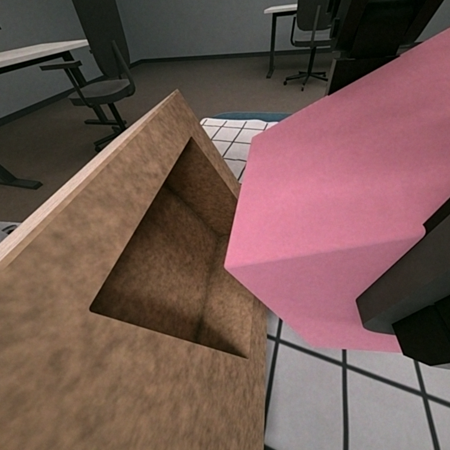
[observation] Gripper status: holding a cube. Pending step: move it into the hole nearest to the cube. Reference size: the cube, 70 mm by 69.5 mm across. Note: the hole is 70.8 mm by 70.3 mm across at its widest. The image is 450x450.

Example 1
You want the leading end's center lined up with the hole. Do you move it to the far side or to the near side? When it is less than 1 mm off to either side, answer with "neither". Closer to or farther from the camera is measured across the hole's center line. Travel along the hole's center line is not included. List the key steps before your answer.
Leading end at (280, 237), hole at (220, 247)
Gap along the axis ≈ 21.7 mm
Pushed straight in, it lands at (238, 244)
Its miss has a component of 18.7 px to the far side
Scale that way ≈ 1.08 px/mm
Offset = 18.7 / 1.08 = 17.3 mm
So: near side
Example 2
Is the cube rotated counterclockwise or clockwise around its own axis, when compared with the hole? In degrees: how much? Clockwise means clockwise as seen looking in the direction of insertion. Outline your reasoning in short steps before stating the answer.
Across its leading end, its midline runs from (279, 190) to (281, 320)
Matched to the hole, that would run from (277, 187) to (283, 322)
So it's rolled about 4° clockwise
So: 4° clockwise
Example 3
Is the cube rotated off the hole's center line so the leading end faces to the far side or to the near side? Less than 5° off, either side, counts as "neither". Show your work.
If it were straight, the cube would be seen about 75° from end-on
It's seen about 73° from end-on
Its rear end leans 75 - 73 = 2° to the near side, so its leading end points to the far side
So: neither
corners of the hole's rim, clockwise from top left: (191, 135), (258, 229), (248, 359), (86, 310)
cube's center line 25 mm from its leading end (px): (341, 222)
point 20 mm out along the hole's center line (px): (263, 239)
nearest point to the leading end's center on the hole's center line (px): (267, 238)
